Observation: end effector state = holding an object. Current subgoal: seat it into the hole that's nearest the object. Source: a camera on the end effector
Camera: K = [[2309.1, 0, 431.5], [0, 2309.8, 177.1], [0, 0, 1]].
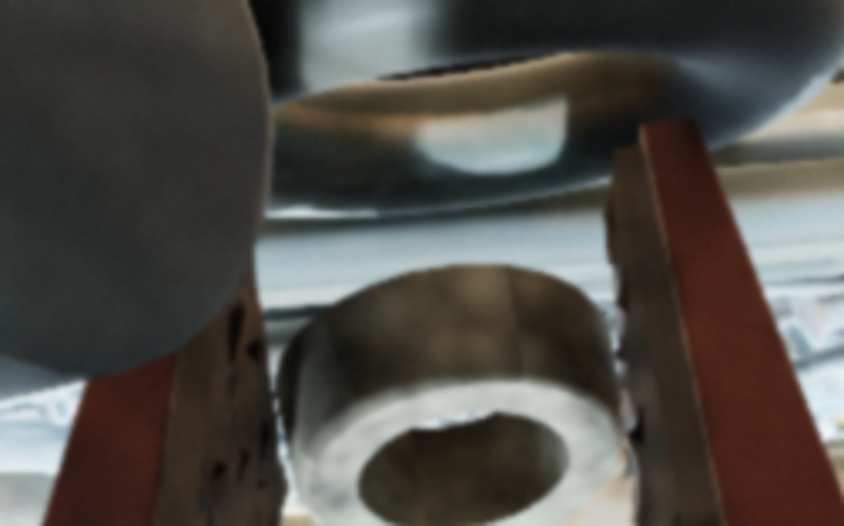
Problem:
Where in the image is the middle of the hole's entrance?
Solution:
[472, 138]
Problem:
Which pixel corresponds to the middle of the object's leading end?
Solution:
[443, 369]
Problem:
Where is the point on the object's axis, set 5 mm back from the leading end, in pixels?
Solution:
[455, 431]
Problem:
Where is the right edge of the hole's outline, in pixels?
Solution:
[728, 104]
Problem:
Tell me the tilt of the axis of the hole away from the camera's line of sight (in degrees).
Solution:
76°
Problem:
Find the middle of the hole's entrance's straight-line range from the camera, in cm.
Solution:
14.9 cm
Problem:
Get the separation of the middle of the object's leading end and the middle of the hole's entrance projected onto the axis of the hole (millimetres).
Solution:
13 mm
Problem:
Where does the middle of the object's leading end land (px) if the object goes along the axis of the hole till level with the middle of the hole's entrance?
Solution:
[418, 176]
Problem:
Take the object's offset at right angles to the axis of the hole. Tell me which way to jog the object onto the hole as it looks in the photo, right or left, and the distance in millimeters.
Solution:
Right, 4 millimeters
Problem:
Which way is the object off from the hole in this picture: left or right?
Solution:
left
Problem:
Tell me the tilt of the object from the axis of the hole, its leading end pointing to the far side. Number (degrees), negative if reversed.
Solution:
26
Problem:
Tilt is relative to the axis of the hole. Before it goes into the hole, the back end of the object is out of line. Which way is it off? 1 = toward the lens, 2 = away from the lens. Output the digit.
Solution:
1
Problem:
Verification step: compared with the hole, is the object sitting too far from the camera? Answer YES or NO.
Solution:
YES
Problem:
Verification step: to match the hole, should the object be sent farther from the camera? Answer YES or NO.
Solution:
NO
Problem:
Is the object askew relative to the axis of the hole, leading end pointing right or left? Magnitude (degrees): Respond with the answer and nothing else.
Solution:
left, 3°
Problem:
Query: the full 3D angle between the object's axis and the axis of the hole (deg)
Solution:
26°
